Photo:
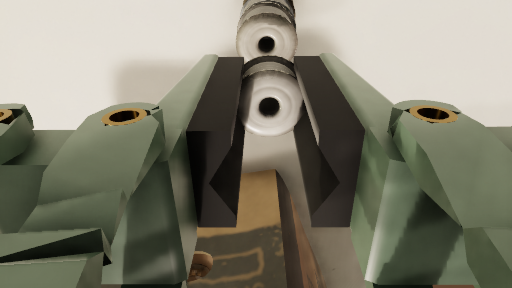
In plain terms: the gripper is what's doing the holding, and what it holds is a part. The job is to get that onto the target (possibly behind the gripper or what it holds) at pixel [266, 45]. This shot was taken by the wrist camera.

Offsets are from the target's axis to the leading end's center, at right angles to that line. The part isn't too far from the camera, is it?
Yes, it is.

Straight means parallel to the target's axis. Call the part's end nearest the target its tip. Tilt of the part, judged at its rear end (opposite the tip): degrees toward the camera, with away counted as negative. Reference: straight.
4°
